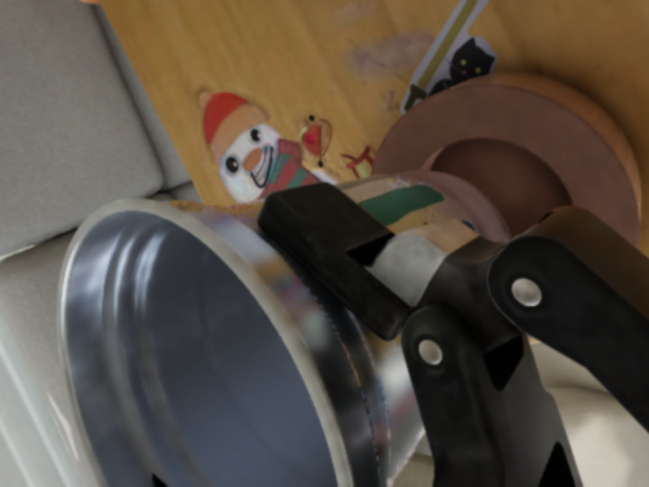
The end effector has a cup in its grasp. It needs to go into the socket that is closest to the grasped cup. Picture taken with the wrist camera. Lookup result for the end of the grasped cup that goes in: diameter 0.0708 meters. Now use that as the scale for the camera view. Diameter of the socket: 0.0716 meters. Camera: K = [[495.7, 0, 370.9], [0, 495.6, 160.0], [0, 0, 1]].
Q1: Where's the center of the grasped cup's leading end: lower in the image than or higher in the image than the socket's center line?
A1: Lower

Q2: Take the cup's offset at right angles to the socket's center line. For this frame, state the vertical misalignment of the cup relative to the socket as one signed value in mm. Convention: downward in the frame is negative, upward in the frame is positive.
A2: -7.9 mm

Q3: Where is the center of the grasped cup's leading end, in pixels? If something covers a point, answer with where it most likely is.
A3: (438, 250)

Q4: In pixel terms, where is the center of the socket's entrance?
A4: (486, 218)

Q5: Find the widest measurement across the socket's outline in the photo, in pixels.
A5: 173 px

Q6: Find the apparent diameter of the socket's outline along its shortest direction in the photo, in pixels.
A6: 149 px

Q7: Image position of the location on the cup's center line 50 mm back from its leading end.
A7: (368, 295)

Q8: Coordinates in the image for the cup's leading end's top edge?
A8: (445, 172)

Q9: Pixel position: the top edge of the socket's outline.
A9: (492, 138)

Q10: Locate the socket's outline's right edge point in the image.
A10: (575, 236)

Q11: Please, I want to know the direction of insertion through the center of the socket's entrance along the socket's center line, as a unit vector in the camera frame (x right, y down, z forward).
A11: [0.47, -0.27, 0.84]

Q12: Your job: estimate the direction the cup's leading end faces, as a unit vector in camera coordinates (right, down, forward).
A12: [0.57, -0.15, 0.81]

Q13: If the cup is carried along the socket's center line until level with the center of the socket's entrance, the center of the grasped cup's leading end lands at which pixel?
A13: (455, 229)
